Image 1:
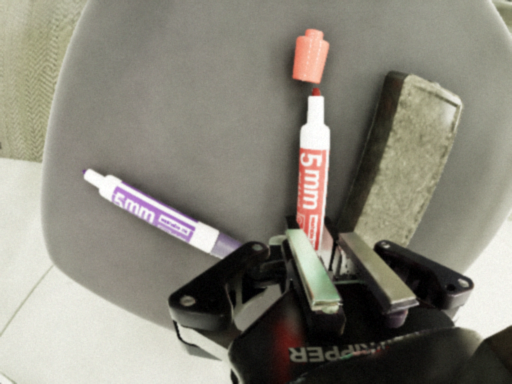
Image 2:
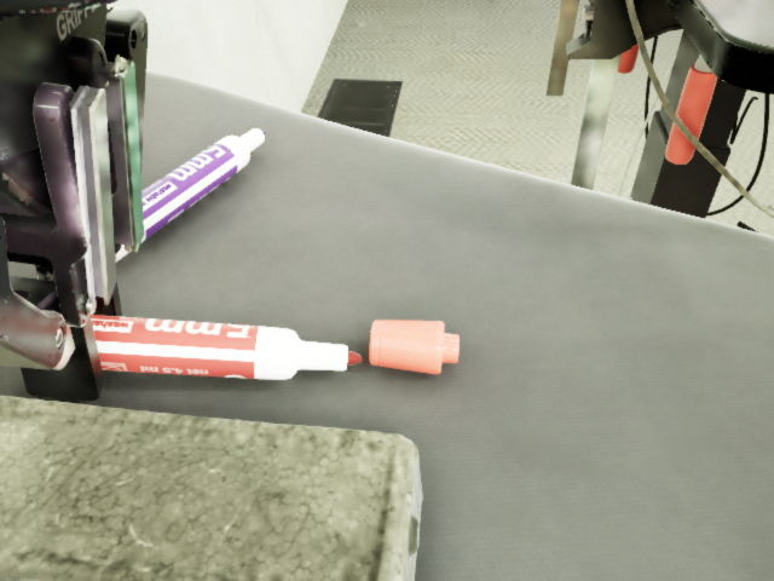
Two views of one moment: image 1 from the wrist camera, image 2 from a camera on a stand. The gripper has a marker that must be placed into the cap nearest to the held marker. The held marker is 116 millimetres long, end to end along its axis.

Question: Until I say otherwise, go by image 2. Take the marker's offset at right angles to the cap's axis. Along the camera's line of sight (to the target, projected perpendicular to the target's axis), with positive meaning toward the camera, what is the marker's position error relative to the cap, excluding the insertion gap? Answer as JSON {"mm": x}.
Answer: {"mm": 3.5}

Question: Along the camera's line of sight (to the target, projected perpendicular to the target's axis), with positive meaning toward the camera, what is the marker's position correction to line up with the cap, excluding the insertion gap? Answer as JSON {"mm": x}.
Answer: {"mm": -3.5}

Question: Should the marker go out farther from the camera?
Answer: Yes

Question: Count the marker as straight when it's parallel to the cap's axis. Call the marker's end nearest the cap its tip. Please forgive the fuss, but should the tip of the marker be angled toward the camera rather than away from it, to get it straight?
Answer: Yes

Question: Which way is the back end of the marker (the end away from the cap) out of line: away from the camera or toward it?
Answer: Toward it

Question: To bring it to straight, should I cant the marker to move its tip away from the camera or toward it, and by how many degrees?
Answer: Tip toward the camera, 12°

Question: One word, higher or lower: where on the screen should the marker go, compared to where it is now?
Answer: higher

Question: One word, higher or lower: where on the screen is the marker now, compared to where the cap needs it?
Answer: lower
